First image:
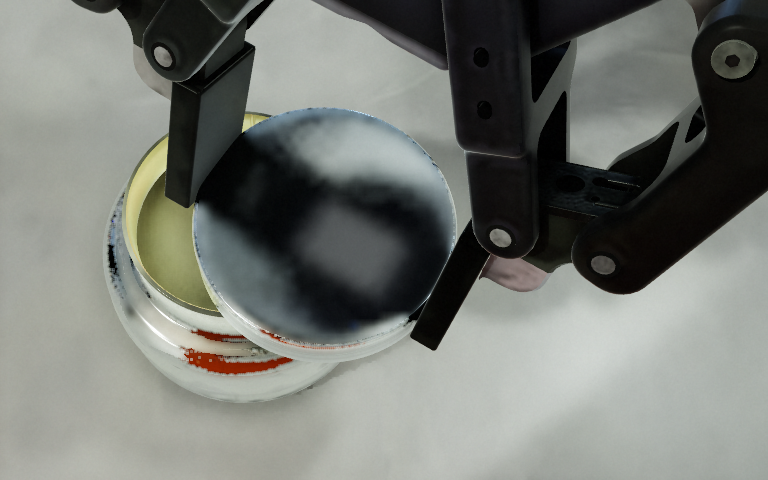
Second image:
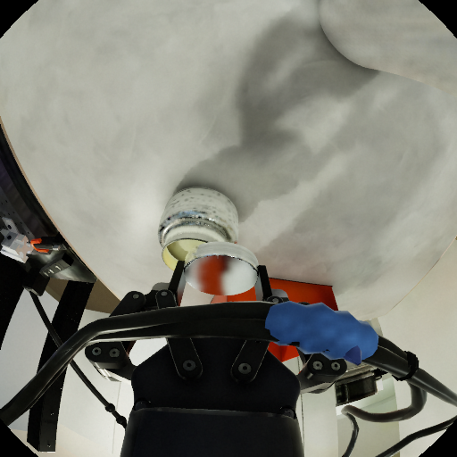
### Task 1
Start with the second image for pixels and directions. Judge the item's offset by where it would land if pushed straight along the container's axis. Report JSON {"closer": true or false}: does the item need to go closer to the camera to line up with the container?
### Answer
{"closer": false}
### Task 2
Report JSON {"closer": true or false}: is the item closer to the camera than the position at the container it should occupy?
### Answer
{"closer": true}
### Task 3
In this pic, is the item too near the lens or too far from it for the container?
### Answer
Too near
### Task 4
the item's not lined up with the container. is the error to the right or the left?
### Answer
to the right
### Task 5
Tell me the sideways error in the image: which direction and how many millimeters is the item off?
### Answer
Right, 24.5 mm
